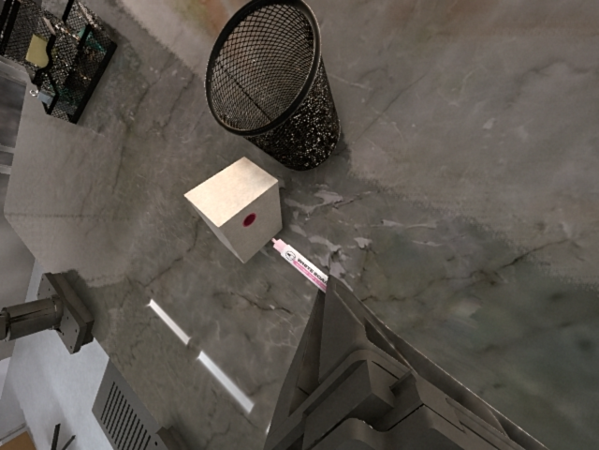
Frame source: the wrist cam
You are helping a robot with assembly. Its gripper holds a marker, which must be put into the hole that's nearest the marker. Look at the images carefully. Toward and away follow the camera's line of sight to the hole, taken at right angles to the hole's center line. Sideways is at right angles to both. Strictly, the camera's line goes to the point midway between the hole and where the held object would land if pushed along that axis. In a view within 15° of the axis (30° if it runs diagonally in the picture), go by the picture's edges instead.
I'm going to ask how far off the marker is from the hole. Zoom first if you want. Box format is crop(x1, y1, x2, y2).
crop(210, 190, 310, 290)
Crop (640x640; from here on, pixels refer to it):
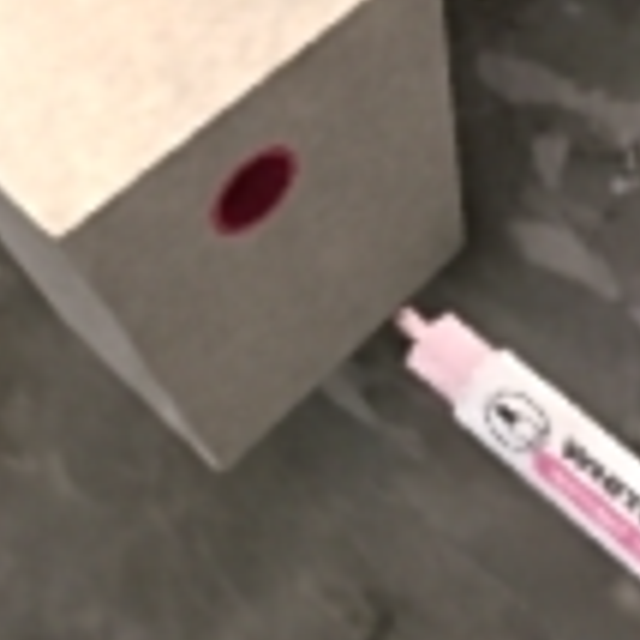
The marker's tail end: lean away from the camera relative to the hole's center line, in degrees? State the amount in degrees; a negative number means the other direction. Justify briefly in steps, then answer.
If it were straight, the marker would be seen about 68° from end-on
It's seen about 69° from end-on
Its tail end leans 69 - 68 = 1° away from the camera, so its leading end points towards the camera
Answer: +1
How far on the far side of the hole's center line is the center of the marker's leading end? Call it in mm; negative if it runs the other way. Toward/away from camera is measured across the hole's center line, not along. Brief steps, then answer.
Leading end at x=396, y=310, hole at x=255, y=191
Gap along the axis ≈ 25.2 mm
Pushed straight in, it lands at x=261, y=194
Its miss has a component of 6.6 px away from the camera
Scale that way ≈ 3.97 px/mm
Offset = 6.6 / 3.97 = 1.7 mm
Answer: +1.7
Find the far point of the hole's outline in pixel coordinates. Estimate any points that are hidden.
x=272, y=205
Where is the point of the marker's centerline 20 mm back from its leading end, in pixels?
x=515, y=411
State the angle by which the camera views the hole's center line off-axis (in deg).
59°
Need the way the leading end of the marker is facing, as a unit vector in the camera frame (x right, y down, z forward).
[-0.76, -0.58, 0.29]
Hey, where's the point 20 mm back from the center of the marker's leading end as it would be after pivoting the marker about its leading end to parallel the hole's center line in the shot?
x=514, y=412
